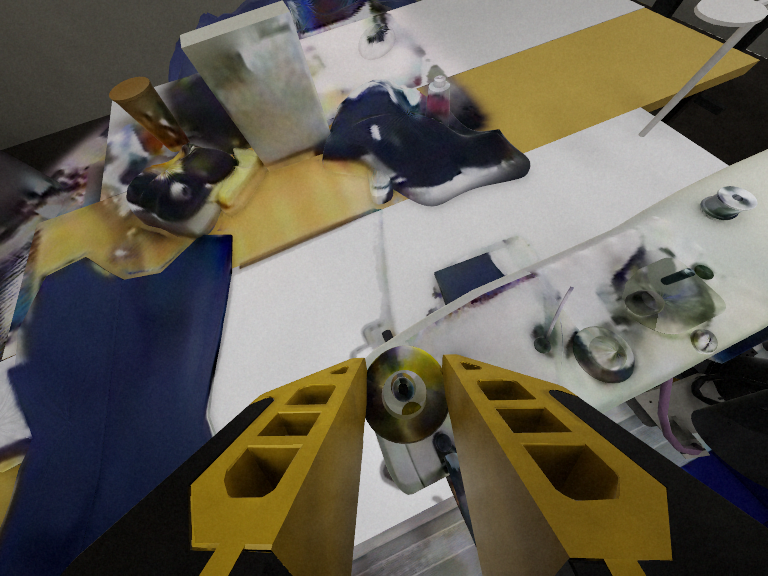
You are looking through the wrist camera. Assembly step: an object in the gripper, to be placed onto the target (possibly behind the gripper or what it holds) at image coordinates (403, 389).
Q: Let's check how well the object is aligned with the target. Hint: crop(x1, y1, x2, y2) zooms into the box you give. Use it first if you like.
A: crop(310, 340, 480, 510)
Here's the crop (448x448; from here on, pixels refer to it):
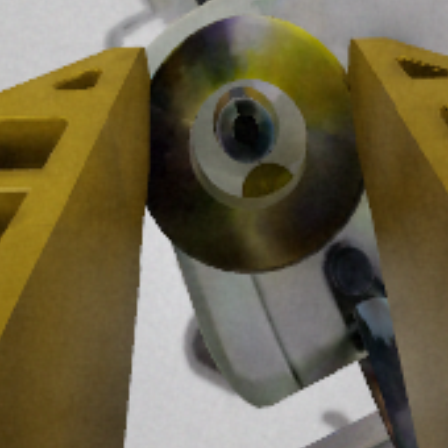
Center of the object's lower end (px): [246, 133]
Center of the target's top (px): [245, 129]
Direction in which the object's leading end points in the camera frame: [0.09, 0.19, 0.98]
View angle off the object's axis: 13°
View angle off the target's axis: 2°
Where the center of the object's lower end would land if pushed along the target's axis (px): [247, 128]
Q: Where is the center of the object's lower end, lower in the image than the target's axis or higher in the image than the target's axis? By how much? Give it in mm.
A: Higher, 0.2 mm
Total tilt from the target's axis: 11°
